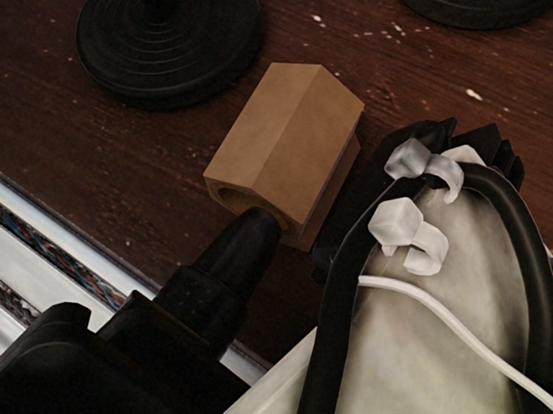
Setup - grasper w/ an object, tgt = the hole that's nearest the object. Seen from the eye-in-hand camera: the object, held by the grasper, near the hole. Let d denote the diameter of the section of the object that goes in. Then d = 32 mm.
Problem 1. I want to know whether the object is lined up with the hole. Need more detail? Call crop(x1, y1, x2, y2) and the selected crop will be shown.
crop(150, 160, 360, 370)
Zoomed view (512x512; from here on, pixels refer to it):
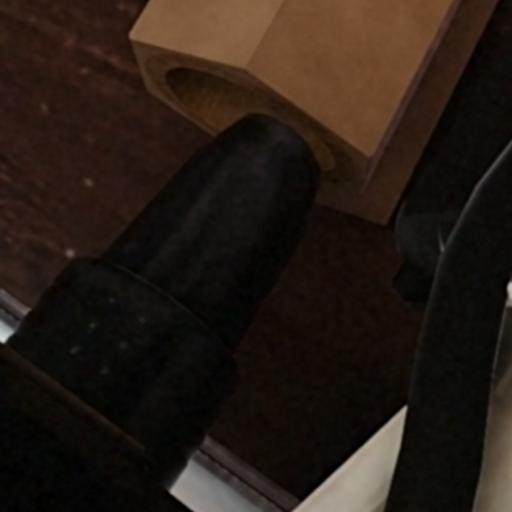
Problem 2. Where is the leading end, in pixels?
[285, 144]
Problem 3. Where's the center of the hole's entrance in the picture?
[249, 121]
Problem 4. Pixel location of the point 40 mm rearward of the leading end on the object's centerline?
[140, 344]
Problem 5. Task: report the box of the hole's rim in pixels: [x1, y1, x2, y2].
[165, 67, 335, 171]
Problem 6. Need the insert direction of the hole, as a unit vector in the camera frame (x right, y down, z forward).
[0.46, -0.84, 0.30]
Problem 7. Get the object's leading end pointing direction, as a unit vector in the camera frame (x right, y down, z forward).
[0.53, -0.74, 0.42]
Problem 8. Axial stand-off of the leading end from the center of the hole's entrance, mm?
4.5 mm
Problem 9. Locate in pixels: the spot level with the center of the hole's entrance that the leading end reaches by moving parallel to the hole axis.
[298, 121]
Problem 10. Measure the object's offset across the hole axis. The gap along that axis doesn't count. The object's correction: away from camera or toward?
Away from the camera.
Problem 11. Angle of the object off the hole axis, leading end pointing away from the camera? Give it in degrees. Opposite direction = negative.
7.5
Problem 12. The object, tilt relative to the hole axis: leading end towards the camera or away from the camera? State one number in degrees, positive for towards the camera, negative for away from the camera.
-7.5
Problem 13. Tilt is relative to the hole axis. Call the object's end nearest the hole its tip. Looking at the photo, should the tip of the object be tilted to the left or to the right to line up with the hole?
To the left.
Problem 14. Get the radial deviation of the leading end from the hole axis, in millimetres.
16.5 mm
